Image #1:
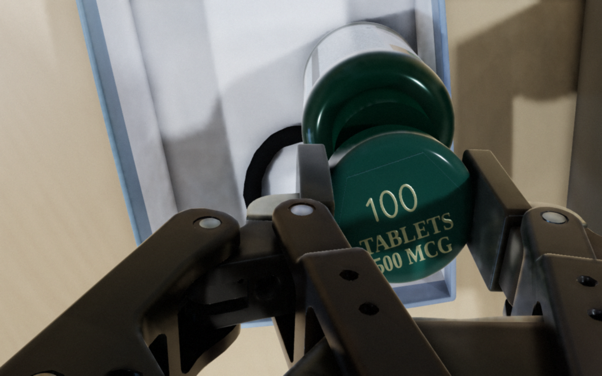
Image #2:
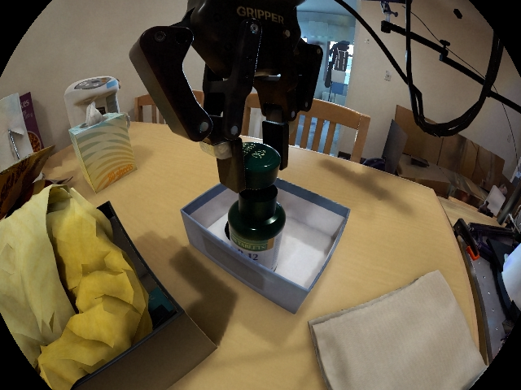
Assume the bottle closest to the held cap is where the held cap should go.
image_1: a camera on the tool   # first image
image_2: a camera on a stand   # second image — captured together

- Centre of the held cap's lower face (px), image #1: [389, 194]
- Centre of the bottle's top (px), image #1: [387, 154]
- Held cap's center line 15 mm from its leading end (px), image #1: [397, 209]
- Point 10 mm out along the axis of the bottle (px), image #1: [391, 165]
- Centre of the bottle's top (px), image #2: [258, 190]
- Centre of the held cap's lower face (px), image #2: [251, 173]
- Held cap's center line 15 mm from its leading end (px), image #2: [253, 156]
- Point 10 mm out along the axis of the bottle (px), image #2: [258, 179]
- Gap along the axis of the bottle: 11.9 mm
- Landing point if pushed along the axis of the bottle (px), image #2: [251, 185]
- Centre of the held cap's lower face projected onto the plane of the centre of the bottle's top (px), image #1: [384, 179]

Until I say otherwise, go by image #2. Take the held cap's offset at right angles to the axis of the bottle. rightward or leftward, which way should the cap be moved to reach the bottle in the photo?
rightward

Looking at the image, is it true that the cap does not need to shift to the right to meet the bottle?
No

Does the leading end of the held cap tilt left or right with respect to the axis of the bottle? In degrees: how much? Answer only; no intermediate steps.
Left, 4°

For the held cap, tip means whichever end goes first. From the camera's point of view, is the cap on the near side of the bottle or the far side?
The far side.

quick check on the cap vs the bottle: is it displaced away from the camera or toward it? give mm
away from the camera, 5.6 mm

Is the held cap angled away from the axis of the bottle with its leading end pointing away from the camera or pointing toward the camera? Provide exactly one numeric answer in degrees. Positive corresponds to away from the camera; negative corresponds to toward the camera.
+6

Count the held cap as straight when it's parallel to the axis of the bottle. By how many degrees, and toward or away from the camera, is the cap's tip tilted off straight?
6 degrees, away from the camera.

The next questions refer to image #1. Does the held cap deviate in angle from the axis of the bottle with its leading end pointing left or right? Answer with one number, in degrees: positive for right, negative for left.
-4

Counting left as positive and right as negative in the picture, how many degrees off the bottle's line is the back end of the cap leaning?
-4°

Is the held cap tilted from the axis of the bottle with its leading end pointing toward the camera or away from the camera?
Away
